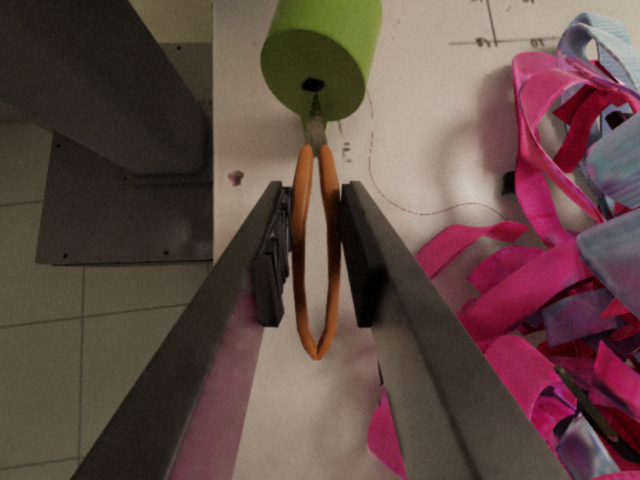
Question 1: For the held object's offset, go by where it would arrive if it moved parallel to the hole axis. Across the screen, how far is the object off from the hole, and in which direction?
2 mm to the right
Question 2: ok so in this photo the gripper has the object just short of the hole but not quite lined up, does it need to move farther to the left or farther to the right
farther to the left
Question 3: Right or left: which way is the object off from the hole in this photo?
It's off to the right.
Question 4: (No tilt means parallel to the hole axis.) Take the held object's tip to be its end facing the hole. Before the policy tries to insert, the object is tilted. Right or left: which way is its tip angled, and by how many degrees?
Left, 14 degrees
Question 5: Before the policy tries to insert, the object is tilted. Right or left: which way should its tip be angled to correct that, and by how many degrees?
Right, 14 degrees
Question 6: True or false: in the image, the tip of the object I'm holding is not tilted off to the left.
False
